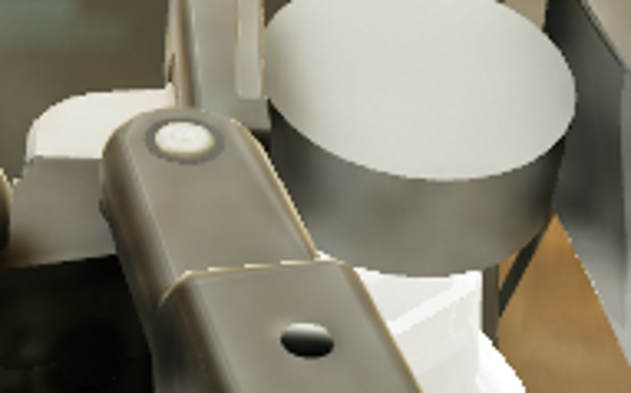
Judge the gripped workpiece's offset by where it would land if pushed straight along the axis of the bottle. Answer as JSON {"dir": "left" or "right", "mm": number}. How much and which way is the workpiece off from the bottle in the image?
{"dir": "right", "mm": 3}
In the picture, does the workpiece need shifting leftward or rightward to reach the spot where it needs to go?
It needs shifting leftward.
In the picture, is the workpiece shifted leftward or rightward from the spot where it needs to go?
It's shifted rightward.
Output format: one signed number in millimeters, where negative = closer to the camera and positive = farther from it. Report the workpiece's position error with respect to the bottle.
7
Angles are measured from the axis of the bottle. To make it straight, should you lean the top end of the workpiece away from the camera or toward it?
toward
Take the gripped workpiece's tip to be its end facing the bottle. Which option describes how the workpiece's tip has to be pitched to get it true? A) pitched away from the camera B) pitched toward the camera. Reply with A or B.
A
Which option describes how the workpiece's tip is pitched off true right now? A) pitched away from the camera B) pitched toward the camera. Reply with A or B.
B
